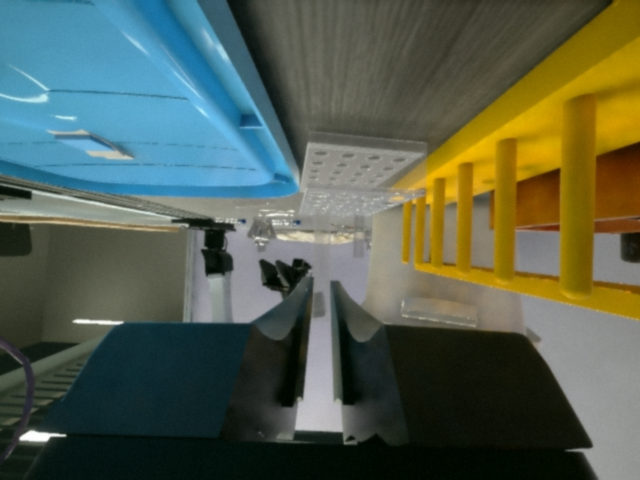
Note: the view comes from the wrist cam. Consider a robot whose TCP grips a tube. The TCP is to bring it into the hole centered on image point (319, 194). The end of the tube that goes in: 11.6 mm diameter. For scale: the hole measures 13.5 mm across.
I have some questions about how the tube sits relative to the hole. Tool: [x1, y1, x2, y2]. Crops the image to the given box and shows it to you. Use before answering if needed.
[250, 160, 350, 260]
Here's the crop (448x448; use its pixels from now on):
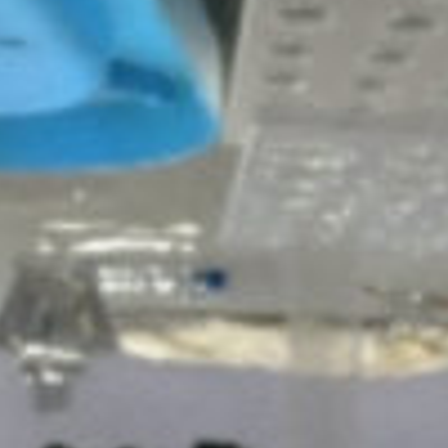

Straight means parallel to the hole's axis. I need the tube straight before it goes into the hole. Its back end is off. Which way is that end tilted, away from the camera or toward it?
Toward the camera.

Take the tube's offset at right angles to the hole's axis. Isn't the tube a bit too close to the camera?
No

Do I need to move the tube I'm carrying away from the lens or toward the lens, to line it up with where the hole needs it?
I need to move it toward the lens.

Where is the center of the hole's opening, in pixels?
x=310, y=154

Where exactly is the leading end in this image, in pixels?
x=326, y=205

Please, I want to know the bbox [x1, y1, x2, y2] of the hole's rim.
[265, 144, 356, 164]

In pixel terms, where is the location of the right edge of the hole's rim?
x=356, y=156

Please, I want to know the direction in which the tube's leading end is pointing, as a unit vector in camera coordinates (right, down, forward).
[0.02, -0.95, 0.32]

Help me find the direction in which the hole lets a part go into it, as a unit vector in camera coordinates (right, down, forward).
[0.04, -1.00, 0.03]

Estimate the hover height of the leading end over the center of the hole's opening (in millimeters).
5.9 mm

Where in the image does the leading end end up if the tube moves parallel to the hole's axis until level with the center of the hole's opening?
x=328, y=169

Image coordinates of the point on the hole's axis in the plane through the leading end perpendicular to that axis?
x=308, y=193

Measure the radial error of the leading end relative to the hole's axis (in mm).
10.3 mm
